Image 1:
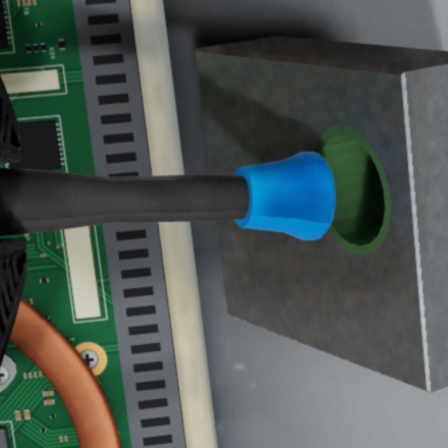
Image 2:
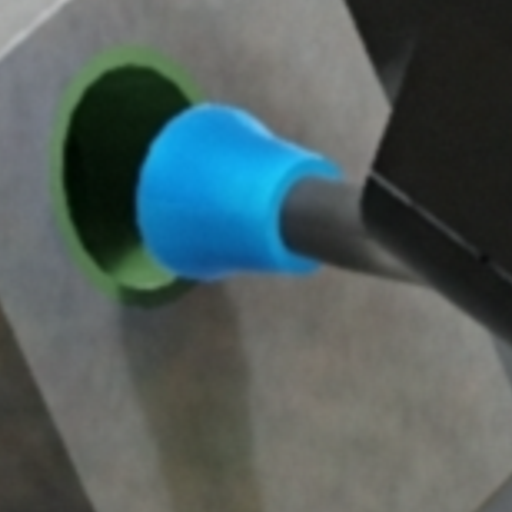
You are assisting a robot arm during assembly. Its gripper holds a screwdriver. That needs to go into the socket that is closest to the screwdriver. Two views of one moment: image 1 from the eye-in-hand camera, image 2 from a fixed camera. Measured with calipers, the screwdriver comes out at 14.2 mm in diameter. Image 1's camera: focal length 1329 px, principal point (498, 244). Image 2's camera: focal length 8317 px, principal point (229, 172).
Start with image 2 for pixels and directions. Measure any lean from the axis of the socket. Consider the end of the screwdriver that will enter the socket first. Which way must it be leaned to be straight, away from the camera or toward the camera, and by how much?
Toward the camera, 4°

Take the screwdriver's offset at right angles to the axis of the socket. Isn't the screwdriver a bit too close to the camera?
No

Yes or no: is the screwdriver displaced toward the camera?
No

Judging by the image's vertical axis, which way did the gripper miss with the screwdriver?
Down

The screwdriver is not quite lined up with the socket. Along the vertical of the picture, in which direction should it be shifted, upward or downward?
Upward
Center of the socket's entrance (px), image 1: (349, 190)
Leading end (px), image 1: (319, 195)
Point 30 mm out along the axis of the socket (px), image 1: (188, 231)
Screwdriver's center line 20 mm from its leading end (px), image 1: (201, 198)
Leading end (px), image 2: (191, 188)
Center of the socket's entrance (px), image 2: (139, 176)
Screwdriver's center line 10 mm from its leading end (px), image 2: (277, 208)
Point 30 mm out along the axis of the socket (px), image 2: (415, 147)
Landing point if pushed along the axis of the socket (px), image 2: (147, 193)
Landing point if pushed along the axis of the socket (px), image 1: (344, 189)
